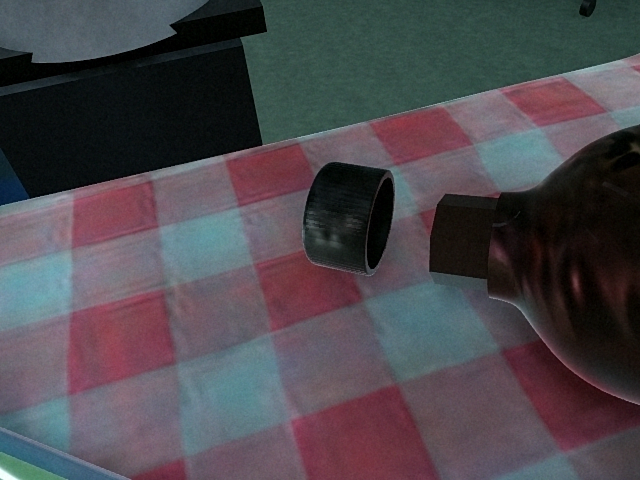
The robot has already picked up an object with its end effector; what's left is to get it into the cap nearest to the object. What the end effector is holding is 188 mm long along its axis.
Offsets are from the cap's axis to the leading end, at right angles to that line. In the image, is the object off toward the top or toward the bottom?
Bottom
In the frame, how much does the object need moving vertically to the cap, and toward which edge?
1.1 mm, toward the top edge
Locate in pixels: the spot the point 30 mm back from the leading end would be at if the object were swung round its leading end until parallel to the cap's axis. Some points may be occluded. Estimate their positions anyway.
(563, 261)
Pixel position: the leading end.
(439, 238)
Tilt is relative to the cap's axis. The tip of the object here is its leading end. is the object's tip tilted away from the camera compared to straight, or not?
yes
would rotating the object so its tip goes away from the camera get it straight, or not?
no
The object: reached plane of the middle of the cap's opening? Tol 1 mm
No
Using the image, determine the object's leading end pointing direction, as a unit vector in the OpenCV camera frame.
[-0.91, -0.11, 0.40]
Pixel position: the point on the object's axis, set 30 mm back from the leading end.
(564, 252)
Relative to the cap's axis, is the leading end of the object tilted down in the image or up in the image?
Down
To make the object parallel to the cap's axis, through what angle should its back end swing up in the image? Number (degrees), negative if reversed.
-4
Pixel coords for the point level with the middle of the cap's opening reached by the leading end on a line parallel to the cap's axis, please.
(381, 227)
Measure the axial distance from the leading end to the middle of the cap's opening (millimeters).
15.8 mm
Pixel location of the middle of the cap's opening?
(380, 223)
